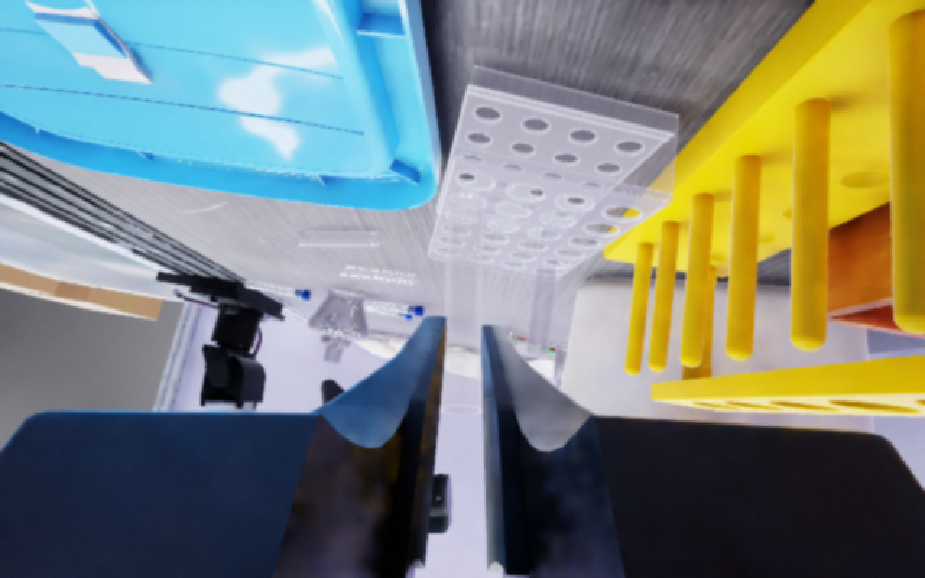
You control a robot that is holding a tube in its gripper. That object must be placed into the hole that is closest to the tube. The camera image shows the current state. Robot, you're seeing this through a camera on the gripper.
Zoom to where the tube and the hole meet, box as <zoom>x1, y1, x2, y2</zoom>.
<zoom>370, 140, 540, 310</zoom>
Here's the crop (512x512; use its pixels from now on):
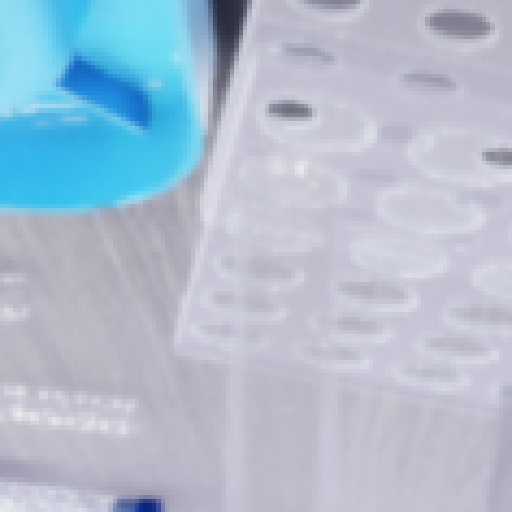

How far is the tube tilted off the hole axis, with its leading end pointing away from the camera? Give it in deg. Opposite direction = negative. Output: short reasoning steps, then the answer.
If it were straight, the tube would be seen about 67° from end-on
It's seen about 51° from end-on
Its tail end leans 67 - 51 = 16° toward the camera, so its leading end points away from the camera
So: 16

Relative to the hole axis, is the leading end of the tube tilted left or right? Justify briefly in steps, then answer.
Leading end at [288, 155]
30 mm back along its center line: [283, 372]
If it were straight, that would be at [245, 396]
The difference has a component of 32.9 px right
At about 8.93 px/mm, that's 32.9 / 8.93 = 3.7 mm
Its tail end leans asin(3.7 / 30) = 7° that way, so its leading end points left
So: left
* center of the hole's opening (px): [317, 127]
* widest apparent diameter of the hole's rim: 114 px
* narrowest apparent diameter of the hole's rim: 48 px
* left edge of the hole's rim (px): [260, 116]
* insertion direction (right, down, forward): [0.17, -0.96, 0.22]
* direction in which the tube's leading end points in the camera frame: [0.02, -0.88, 0.47]
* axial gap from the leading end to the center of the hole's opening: 4.5 mm
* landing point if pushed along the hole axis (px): [295, 121]
